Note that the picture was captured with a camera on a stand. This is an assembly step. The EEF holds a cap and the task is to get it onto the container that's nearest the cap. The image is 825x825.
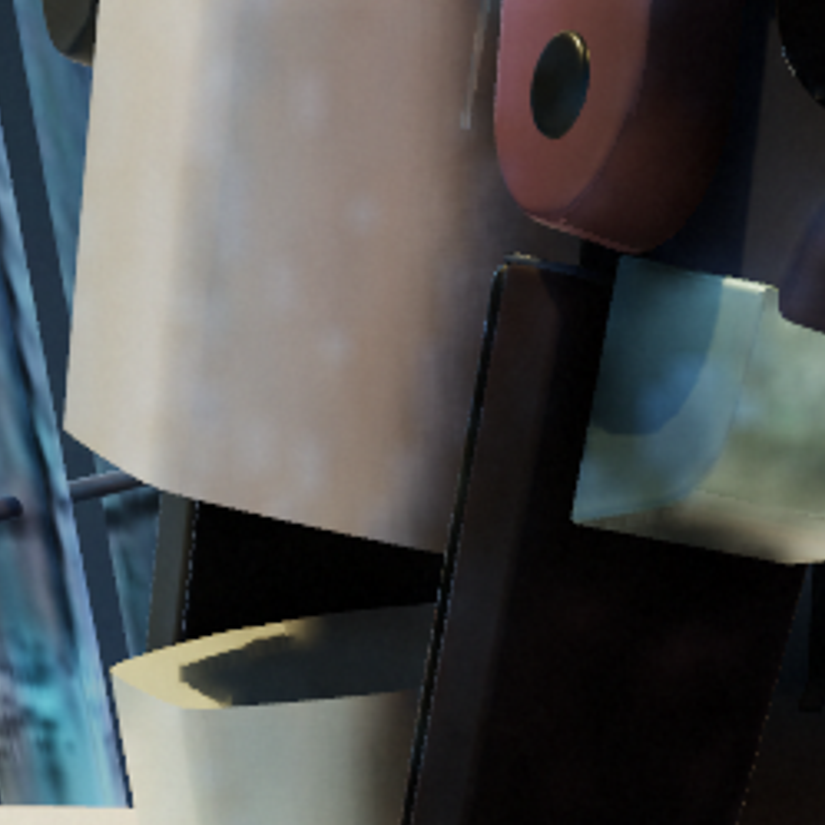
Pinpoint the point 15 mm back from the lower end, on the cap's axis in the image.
[481, 275]
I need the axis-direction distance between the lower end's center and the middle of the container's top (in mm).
8.4 mm
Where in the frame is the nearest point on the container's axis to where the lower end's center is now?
[406, 515]
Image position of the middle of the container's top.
[418, 641]
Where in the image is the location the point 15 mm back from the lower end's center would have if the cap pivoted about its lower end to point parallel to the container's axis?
[416, 264]
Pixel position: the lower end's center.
[436, 514]
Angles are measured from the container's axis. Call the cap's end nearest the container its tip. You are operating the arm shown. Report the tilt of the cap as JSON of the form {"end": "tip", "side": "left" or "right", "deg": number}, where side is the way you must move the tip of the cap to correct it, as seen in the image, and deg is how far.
{"end": "tip", "side": "right", "deg": 16}
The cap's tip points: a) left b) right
a
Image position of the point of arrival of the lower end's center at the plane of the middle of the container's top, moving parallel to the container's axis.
[446, 638]
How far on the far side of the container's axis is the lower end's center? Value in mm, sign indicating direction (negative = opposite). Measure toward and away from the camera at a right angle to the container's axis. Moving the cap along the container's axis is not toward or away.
+0.5
